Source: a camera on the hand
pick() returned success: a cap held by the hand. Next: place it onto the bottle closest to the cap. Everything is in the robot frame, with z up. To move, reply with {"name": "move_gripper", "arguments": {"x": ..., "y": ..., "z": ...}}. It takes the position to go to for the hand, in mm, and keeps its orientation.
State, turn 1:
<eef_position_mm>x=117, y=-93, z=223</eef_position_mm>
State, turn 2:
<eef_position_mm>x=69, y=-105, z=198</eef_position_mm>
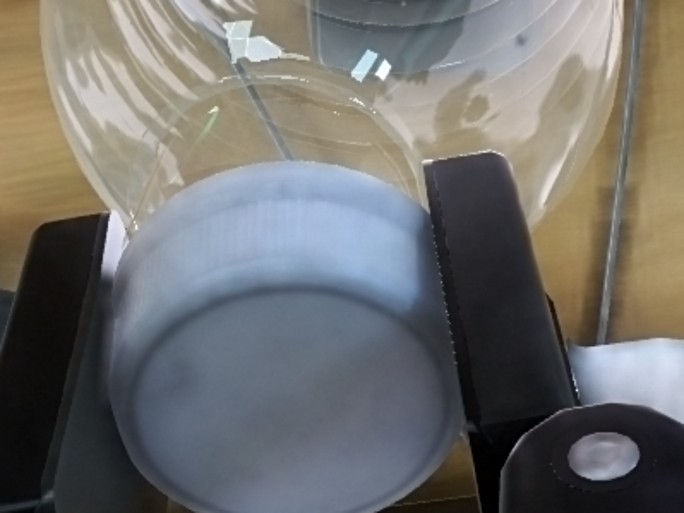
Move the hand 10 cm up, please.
{"name": "move_gripper", "arguments": {"x": 69, "y": -105, "z": 298}}
